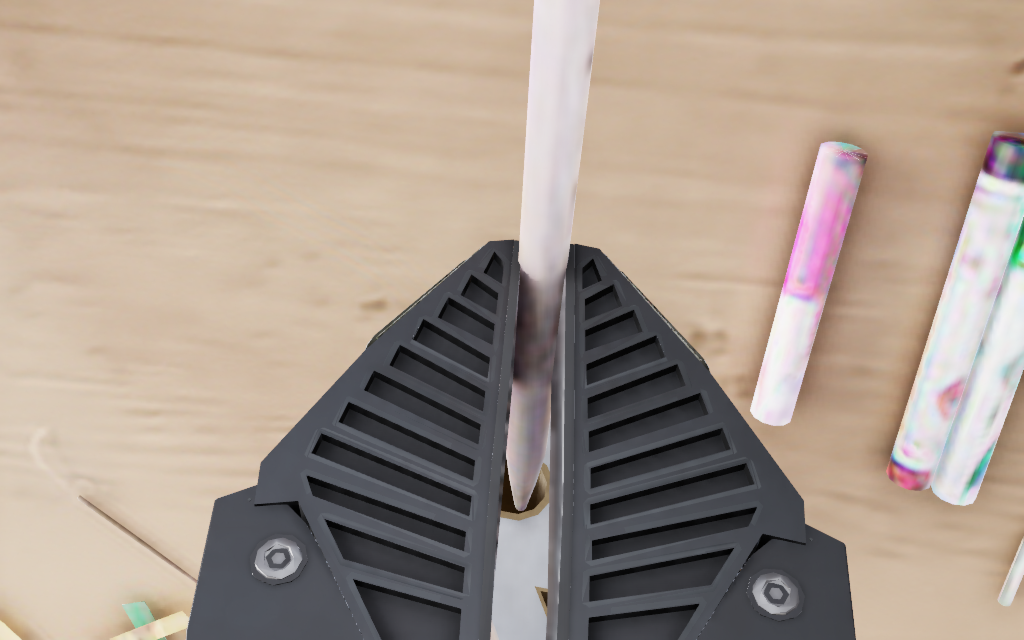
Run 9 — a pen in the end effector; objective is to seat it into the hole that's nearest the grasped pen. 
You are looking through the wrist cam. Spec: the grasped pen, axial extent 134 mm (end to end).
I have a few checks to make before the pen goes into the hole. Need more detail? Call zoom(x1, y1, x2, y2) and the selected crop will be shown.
zoom(450, 450, 630, 630)
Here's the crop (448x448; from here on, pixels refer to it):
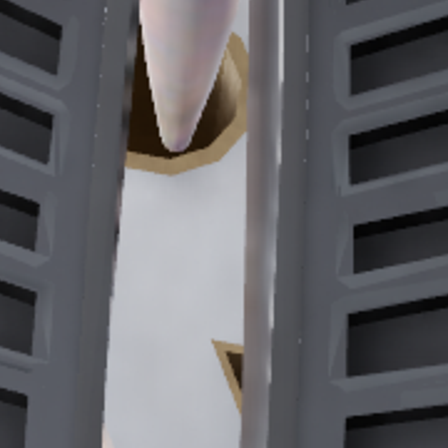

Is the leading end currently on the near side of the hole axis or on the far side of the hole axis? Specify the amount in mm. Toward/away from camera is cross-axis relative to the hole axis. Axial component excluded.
5.8 mm to the near side

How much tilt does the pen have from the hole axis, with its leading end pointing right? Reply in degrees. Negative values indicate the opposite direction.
1

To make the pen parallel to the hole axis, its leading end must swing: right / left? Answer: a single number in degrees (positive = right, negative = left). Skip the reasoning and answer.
-1

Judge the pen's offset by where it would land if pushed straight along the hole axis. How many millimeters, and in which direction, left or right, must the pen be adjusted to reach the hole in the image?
1.4 mm, left

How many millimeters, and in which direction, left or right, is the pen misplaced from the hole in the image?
1.4 mm, right
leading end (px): [175, 138]
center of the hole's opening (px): [162, 86]
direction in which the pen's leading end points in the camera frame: [-0.03, 0.57, 0.82]
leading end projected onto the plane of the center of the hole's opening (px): [173, 159]
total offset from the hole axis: 6.0 mm
